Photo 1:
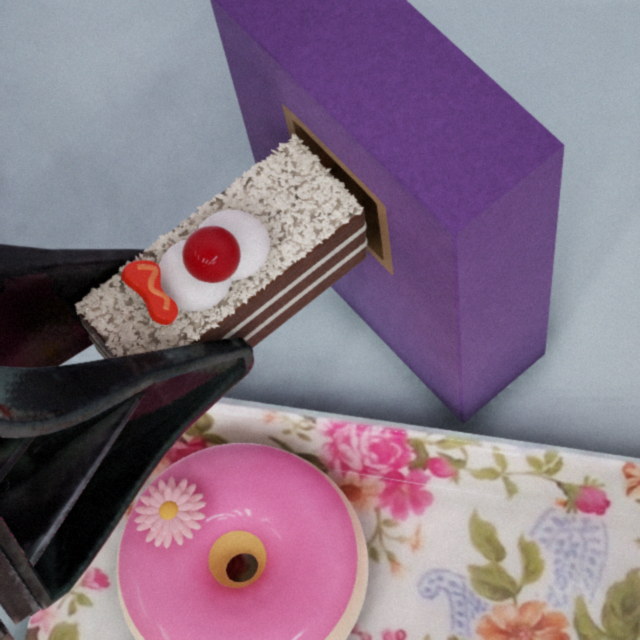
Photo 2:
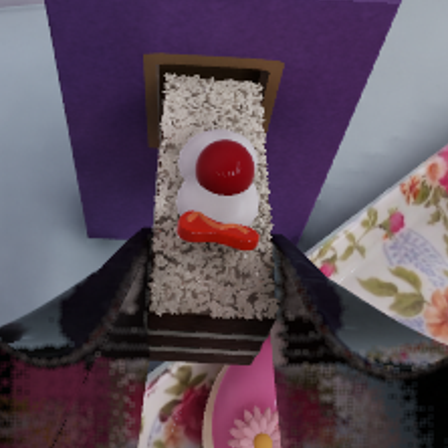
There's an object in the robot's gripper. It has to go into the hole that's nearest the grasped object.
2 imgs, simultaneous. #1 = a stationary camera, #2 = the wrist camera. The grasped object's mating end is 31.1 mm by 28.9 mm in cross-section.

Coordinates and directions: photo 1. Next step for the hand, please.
Twist the object 2.9° counterclockwise, as seen from its tail end. Then guide it straight in.
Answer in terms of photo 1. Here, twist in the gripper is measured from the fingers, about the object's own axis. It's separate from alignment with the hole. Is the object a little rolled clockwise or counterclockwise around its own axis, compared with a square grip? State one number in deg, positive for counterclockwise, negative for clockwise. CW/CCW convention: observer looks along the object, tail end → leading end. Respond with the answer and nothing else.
-6.5
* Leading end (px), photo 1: (334,194)
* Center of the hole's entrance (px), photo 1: (339,192)
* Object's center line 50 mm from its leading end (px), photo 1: (183,310)
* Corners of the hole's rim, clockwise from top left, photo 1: (292,118), (376,202), (384,262), (306,182)
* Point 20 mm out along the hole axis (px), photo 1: (280,239)
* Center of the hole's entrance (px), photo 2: (208,107)
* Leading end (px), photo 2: (207,111)
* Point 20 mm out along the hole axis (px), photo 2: (209,159)
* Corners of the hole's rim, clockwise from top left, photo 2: (156,63), (270,69), (253,145), (155,141)
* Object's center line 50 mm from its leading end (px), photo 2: (206,254)
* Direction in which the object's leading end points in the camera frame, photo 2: [0.01, -0.78, 0.62]
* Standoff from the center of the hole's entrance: 1.4 mm
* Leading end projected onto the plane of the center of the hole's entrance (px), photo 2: (206,108)
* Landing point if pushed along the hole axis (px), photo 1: (338,190)
